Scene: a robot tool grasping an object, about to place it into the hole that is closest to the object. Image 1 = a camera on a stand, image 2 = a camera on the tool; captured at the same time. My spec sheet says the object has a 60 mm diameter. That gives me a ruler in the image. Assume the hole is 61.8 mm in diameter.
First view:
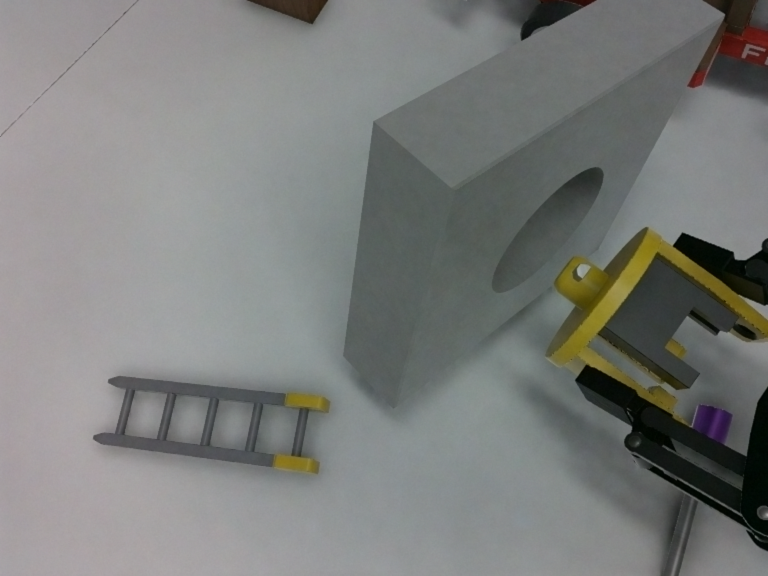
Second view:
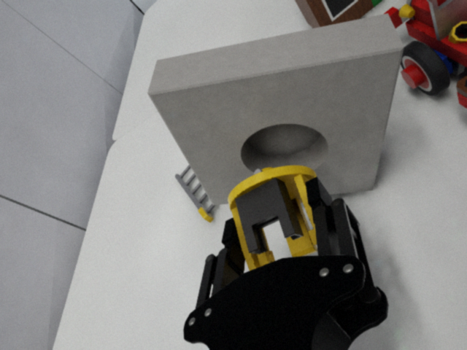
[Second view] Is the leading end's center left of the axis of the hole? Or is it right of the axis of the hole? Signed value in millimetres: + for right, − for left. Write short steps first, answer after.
Leading end at (266, 171), hole at (283, 154)
Gap along the axis ≈ 16.8 mm
Pushed straight in, it lands at (265, 152)
Its miss has a component of 18.3 px left
Scale that way ≈ 1.41 px/mm
Offset = 18.3 / 1.41 = 13.0 mm
So: -13.0

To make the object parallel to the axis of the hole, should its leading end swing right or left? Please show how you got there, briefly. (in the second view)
Leading end at (266, 171)
50 mm back along its center line: (289, 241)
If it were straight, that would be at (268, 240)
The difference has a component of 20.8 px right
At about 1.68 px/mm, that's 20.8 / 1.68 = 12.4 mm
Its back end leans asin(12.4 / 50) = 14° that way, so its leading end points left
So: right

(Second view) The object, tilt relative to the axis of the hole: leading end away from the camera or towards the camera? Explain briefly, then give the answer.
If it were straight, the object would be seen about 54° from end-on
It's seen about 63° from end-on
Its back end leans 63 - 54 = 9° away from the camera, so its leading end points towards the camera
So: towards

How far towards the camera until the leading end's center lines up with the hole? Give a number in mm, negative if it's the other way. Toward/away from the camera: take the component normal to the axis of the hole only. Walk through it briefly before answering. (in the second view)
The second view: leading end at (266, 171), hole at (283, 154)
The first view: leading end at (563, 269), hole at (548, 232)
Let g be the gap along the axis, d the offset away from the second view's camera, and s the offset to the right in the second view
s ≈ -13.0 mm
In the second view it looks 10.9 mm out along the axis: 0.78 g + 0.63 d + 0.02 s = 10.9
In the first view it looks 6.8 mm across the axis (down is positive): 0.73 d - 0.69 s = 6.8
Solving: g = 16.7 mm, d = -3.0 mm
So: -3.0
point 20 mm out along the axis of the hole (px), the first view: (587, 265)
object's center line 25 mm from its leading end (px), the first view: (619, 310)
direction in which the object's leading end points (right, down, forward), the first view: [-0.79, -0.60, 0.12]
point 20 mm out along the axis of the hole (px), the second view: (285, 177)
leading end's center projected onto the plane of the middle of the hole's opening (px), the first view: (529, 241)
